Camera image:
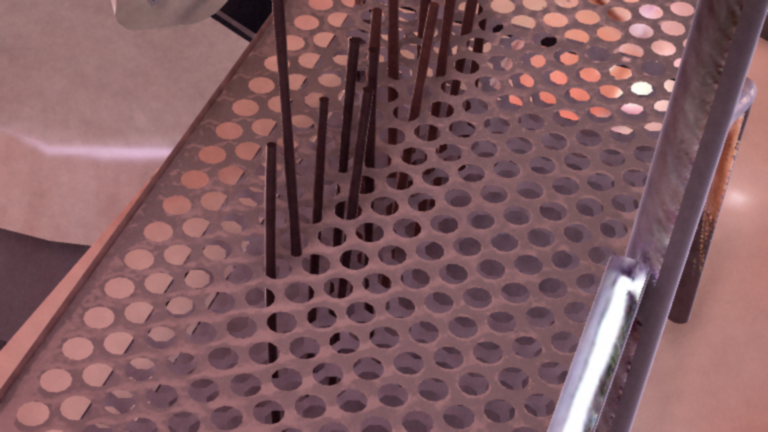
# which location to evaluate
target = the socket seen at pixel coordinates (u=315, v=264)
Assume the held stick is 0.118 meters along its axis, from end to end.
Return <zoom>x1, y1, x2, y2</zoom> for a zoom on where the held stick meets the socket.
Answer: <zoom>220, 200, 360, 340</zoom>
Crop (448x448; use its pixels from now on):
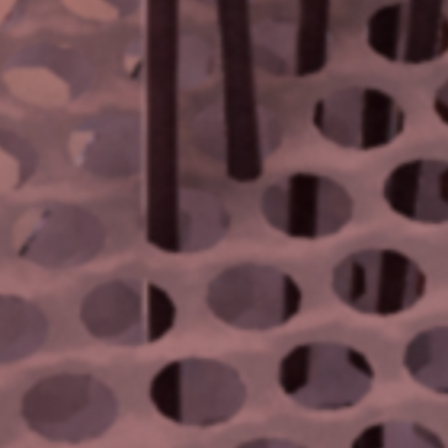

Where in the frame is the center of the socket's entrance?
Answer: (306, 206)

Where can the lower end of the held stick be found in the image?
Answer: (245, 170)

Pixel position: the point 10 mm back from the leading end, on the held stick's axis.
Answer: (238, 79)

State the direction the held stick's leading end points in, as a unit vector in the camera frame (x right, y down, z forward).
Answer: [0.03, 0.79, 0.61]

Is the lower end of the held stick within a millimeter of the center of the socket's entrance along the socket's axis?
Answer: yes

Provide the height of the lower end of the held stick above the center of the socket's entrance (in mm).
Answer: 0.3

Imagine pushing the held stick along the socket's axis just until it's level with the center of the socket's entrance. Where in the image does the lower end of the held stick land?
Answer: (244, 173)

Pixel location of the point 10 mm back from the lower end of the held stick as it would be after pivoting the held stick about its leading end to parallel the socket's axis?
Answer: (248, 86)

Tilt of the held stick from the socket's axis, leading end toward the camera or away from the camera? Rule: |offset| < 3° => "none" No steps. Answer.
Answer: toward

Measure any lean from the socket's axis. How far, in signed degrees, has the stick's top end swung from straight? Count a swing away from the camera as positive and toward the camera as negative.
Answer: +5°

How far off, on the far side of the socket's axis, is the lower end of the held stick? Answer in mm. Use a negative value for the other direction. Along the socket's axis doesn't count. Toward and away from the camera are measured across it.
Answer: 3.7

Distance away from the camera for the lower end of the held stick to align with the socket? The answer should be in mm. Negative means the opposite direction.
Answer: -3.7

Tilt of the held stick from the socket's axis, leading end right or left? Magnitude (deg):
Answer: 5° right

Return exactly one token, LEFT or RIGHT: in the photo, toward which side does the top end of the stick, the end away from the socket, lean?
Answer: LEFT
